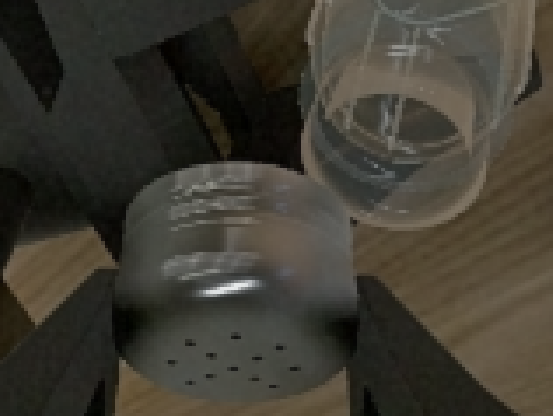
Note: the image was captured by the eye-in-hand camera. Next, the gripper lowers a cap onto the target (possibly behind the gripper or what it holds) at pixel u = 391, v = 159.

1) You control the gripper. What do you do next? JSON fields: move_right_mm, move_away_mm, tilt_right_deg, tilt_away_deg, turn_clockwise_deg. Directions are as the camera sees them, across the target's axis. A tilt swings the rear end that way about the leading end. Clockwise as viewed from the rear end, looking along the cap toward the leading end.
{"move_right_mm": 18.8, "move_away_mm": -5.3, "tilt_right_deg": -17, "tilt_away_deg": -11, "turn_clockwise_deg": 0}
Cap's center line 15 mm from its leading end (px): (235, 324)
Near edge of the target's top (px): (420, 84)
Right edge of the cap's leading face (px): (348, 242)
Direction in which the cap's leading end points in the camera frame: [0.04, -0.73, 0.69]
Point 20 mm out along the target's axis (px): (372, 240)
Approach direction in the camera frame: [0.30, -0.52, 0.80]
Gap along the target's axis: 22.2 mm
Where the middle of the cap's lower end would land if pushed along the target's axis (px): (275, 146)
